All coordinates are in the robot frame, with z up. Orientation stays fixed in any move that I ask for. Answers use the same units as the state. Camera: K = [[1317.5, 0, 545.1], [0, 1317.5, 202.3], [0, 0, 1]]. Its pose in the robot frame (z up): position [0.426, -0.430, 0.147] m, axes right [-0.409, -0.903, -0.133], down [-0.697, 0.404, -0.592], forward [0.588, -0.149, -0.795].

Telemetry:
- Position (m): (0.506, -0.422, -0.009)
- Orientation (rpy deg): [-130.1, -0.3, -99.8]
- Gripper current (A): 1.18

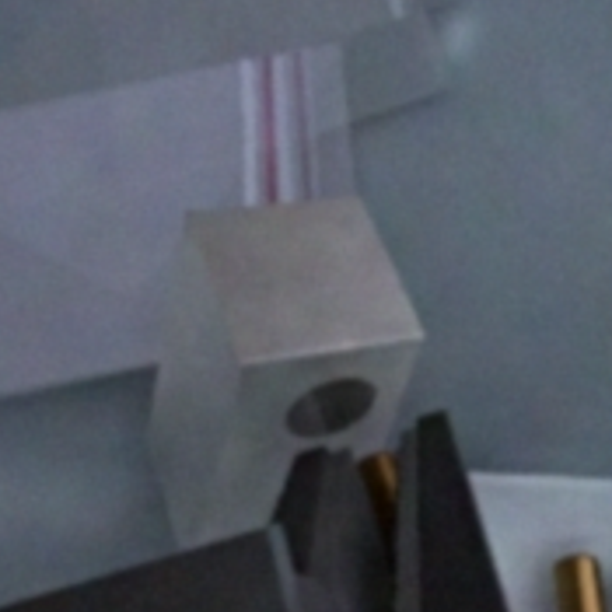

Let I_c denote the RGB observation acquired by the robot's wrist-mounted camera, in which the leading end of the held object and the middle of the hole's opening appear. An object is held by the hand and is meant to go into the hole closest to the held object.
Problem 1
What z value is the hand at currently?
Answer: -0.009 m
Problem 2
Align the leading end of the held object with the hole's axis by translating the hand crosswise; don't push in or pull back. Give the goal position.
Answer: (0.506, -0.420, -0.001)
